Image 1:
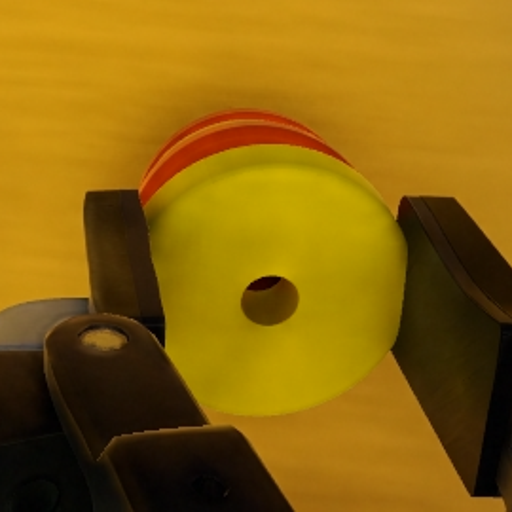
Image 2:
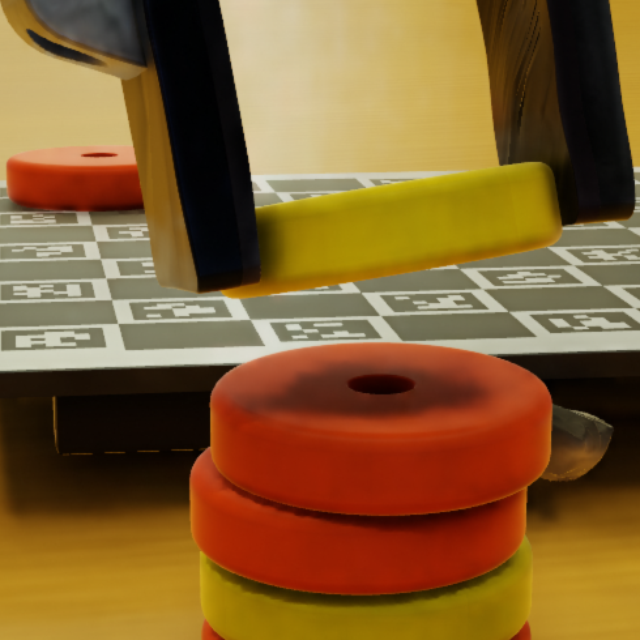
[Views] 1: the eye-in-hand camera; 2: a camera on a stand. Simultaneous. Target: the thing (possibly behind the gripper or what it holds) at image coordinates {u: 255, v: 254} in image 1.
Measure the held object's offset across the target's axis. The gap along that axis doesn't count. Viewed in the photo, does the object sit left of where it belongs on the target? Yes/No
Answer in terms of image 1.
Yes
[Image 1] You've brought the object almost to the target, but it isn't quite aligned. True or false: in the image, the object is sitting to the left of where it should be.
True
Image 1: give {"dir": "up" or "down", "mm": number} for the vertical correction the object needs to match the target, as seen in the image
{"dir": "down", "mm": 1.4}
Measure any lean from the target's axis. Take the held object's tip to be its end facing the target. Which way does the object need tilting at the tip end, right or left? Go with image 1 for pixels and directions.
Right
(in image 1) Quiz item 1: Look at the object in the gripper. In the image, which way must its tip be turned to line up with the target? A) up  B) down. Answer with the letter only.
B
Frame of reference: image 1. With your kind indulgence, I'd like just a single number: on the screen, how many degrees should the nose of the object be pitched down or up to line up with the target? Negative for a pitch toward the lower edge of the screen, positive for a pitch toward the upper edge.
-15°
